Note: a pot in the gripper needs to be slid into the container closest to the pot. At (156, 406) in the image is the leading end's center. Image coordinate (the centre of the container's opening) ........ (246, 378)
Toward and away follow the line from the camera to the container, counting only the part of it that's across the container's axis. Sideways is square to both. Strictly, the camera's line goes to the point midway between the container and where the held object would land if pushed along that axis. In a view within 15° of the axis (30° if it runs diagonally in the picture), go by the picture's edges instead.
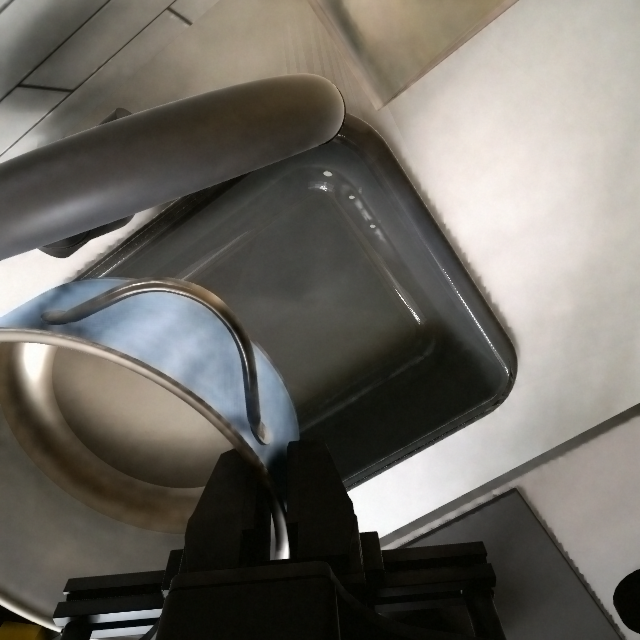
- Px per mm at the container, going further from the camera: 1.7
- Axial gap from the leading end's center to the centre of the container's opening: 76.0 mm
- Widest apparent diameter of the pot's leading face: 266 px
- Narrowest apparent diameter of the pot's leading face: 196 px
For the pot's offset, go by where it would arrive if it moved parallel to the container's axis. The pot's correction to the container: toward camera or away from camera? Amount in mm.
Away from camera, 13.7 mm.
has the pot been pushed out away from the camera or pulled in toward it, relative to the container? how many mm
pulled in toward the camera, 13.7 mm
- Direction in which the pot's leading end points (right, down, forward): [0.15, -0.46, 0.88]
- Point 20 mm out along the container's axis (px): (239, 396)
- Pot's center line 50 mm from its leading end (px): (84, 511)
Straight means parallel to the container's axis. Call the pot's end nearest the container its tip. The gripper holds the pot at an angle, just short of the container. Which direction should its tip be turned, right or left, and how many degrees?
Left, 2 degrees
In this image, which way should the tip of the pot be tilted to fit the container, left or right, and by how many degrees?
Left, 2 degrees
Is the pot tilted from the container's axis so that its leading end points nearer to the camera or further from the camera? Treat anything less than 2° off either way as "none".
Nearer
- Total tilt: 10°
